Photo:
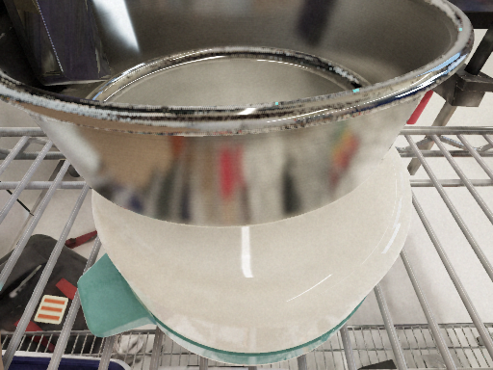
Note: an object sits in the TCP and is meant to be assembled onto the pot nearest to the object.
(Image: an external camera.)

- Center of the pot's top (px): (253, 148)
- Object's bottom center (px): (232, 114)
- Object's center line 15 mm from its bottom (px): (229, 64)
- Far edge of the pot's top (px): (251, 75)
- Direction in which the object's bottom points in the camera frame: [0.02, 0.71, 0.71]
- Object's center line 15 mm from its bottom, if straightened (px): (230, 66)
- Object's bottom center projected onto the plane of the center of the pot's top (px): (233, 161)
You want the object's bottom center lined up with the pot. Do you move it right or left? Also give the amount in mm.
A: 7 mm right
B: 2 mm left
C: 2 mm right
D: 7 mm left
A
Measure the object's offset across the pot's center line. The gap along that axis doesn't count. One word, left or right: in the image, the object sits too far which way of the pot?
left
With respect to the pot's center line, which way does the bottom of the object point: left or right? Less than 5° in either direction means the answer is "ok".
ok
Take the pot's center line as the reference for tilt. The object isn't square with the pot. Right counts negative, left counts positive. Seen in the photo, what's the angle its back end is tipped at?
2°
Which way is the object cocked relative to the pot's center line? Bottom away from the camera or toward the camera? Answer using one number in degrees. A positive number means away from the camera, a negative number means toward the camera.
-5
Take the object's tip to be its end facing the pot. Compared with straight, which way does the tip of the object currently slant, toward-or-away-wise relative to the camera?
Toward the camera
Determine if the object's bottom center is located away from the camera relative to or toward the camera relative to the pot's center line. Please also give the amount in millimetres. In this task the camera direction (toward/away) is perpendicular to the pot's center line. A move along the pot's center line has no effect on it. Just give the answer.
Toward, 7 mm
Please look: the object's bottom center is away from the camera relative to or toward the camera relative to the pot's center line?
Toward
